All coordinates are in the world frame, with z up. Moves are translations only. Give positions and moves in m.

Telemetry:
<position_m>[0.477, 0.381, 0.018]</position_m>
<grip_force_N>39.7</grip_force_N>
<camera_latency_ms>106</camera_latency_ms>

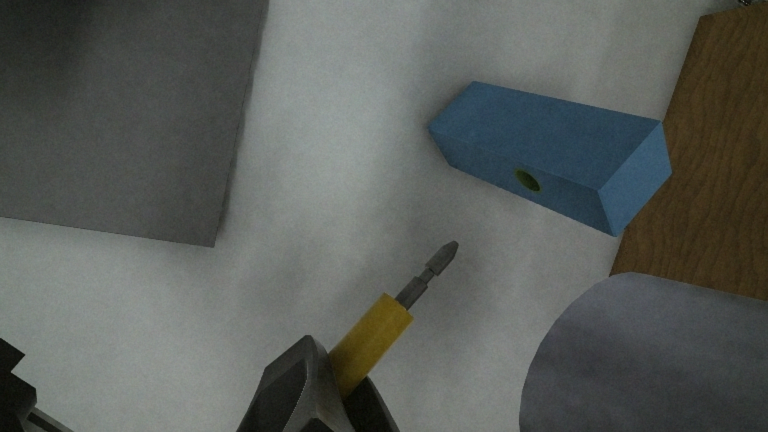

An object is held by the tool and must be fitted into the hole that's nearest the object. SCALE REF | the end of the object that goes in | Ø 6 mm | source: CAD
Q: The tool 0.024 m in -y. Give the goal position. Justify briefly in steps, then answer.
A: Now at [0.477, 0.381, 0.018]
Move by [0.000, -0.024, 0.000]
x: 0.477 + 0.000 = 0.477
y: 0.381 - 0.024 = 0.357
z: 0.018 + 0.000 = 0.018
Answer: [0.477, 0.357, 0.018]
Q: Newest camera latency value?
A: 106 ms
